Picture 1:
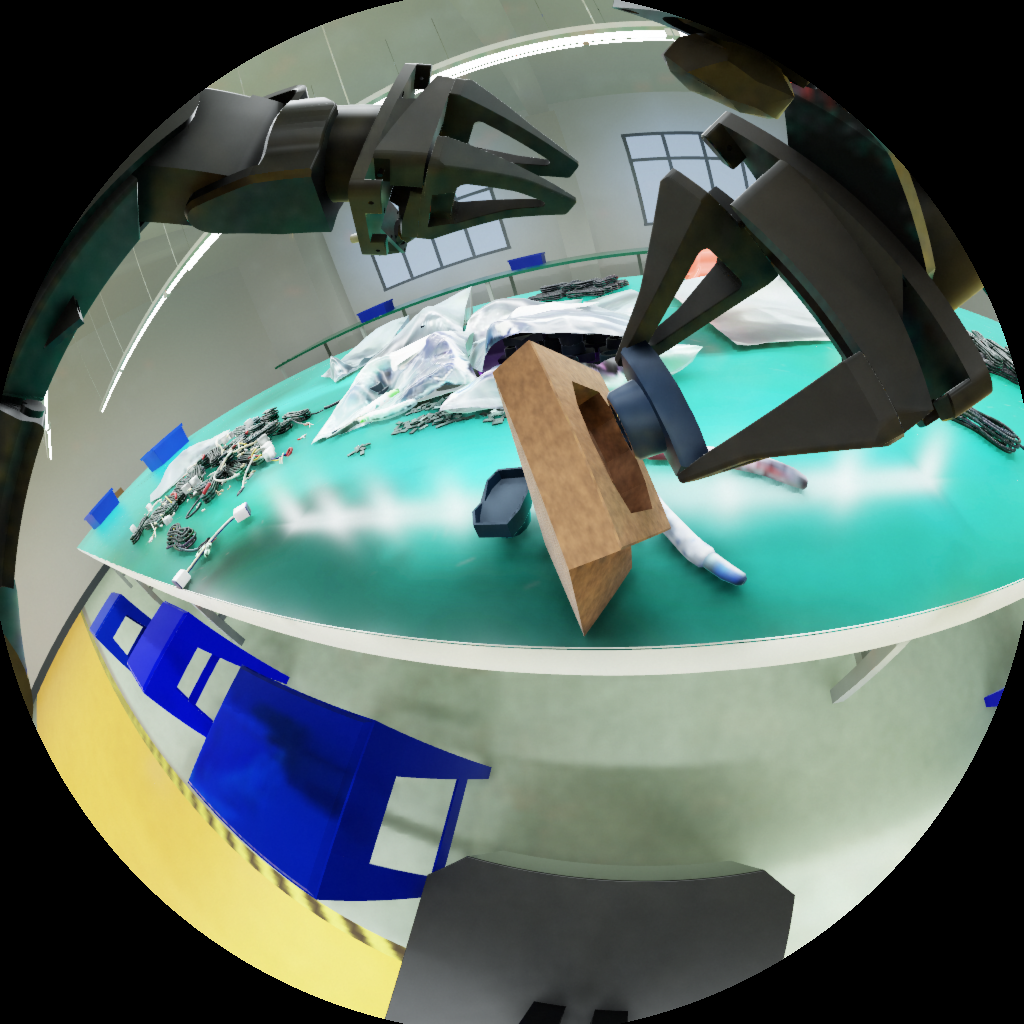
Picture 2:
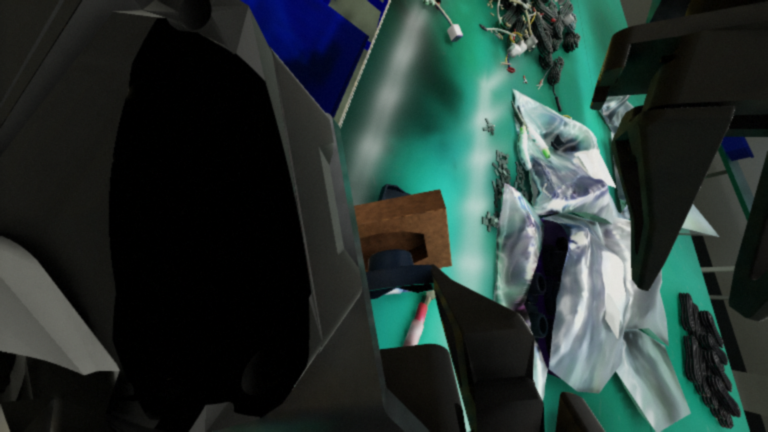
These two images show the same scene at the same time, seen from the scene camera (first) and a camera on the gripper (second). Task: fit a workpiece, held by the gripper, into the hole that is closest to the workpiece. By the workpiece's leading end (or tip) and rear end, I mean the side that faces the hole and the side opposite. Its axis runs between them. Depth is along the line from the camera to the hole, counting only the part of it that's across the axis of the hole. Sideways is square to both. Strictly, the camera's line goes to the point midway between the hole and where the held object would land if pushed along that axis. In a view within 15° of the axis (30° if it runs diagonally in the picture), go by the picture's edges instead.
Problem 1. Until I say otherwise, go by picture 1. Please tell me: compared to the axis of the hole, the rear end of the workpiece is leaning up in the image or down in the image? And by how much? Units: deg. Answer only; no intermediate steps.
down, 6°
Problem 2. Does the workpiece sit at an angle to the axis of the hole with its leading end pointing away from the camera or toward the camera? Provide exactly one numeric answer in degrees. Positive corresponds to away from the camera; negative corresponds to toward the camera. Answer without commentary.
-23
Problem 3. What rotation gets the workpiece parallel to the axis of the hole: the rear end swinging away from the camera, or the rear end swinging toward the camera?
toward
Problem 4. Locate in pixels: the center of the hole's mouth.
(614, 445)
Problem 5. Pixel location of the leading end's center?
(621, 427)
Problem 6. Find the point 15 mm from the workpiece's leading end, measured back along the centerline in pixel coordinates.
(656, 411)
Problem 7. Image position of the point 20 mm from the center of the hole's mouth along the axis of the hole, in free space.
(656, 420)
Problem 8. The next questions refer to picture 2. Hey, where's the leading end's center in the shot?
(389, 255)
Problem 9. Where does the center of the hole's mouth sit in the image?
(385, 252)
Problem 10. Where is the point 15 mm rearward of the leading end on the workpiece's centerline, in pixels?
(392, 278)
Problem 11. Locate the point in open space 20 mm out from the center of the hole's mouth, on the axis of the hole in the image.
(385, 275)
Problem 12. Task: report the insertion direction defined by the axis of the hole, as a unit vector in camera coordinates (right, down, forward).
[0.01, -0.62, 0.79]
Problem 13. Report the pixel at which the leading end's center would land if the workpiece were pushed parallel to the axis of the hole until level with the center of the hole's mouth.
(389, 247)
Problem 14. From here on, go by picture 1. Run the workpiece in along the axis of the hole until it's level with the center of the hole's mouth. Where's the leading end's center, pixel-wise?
(606, 436)
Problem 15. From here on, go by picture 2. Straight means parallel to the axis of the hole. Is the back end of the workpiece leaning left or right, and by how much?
Right, 6°
